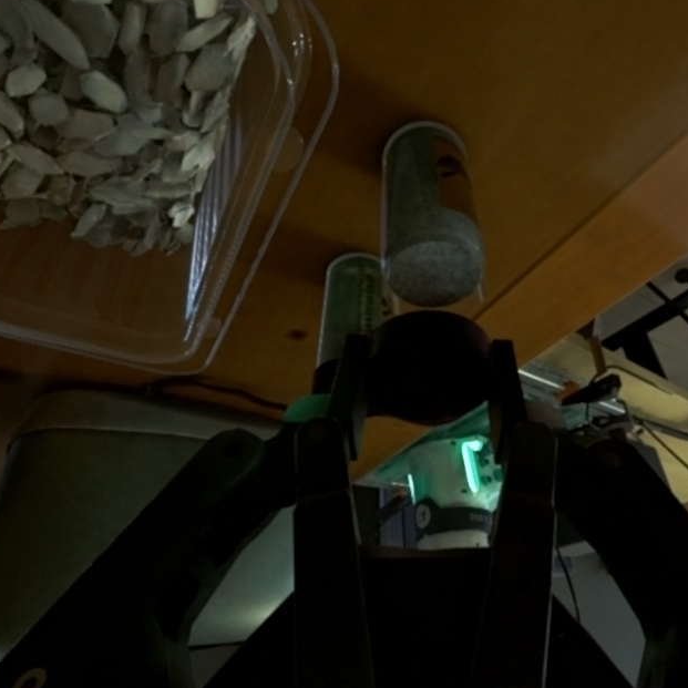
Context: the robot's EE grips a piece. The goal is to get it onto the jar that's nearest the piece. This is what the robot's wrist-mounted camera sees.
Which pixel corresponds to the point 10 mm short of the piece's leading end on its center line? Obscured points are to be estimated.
[428, 379]

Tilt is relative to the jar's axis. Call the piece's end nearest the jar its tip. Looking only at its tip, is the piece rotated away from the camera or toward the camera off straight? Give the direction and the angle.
Away from the camera, 5.7°

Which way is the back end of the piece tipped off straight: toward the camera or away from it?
The back end is tipped toward the camera.

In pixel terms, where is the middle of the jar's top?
[434, 277]

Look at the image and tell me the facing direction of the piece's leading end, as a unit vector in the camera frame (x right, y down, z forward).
[-0.06, -0.76, 0.65]

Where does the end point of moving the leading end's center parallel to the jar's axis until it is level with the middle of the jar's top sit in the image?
[423, 278]

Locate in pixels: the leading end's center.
[427, 355]

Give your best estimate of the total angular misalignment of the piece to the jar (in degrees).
5.7
